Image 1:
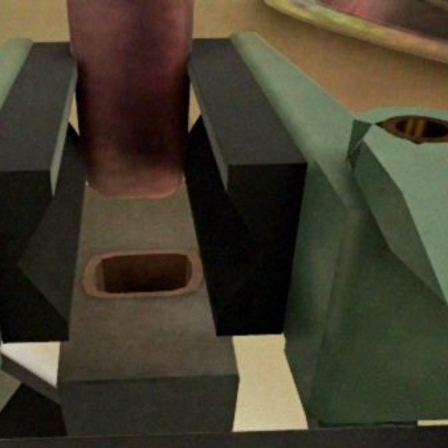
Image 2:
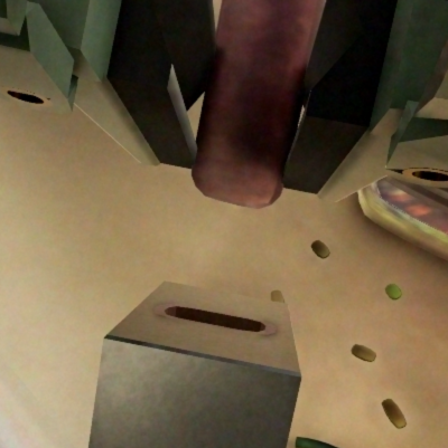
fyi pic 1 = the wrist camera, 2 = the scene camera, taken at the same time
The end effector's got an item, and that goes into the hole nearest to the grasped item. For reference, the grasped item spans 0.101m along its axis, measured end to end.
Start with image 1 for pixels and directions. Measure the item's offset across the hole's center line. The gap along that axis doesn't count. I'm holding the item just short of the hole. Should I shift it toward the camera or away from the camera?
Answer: I should shift it away from the camera.
